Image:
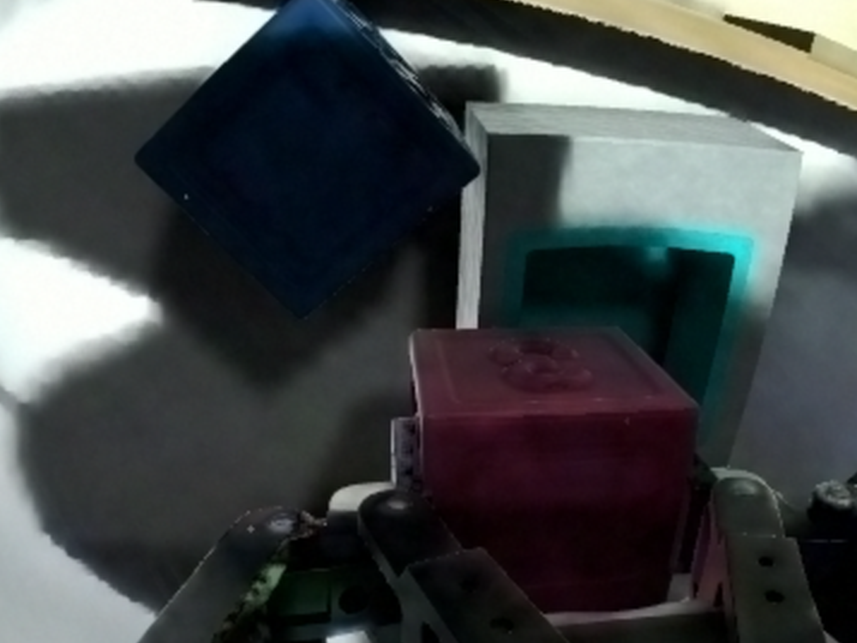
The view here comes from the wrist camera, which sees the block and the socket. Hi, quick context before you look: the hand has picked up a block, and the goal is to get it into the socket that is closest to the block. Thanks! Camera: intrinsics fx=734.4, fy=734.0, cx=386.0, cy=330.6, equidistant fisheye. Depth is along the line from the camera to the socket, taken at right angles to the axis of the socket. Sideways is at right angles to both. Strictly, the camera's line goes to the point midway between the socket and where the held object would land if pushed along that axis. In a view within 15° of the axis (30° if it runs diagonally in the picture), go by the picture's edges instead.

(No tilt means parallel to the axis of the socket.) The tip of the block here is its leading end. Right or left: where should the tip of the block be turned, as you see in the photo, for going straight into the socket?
right
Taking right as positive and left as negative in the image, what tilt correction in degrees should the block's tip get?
4°
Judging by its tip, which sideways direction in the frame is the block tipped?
Left
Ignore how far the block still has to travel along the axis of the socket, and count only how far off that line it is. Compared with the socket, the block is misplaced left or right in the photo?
Left
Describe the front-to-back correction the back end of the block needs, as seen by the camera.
Leaning away from the camera
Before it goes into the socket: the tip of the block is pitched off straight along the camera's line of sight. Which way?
Away from the lens
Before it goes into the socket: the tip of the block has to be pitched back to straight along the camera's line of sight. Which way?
Toward the lens
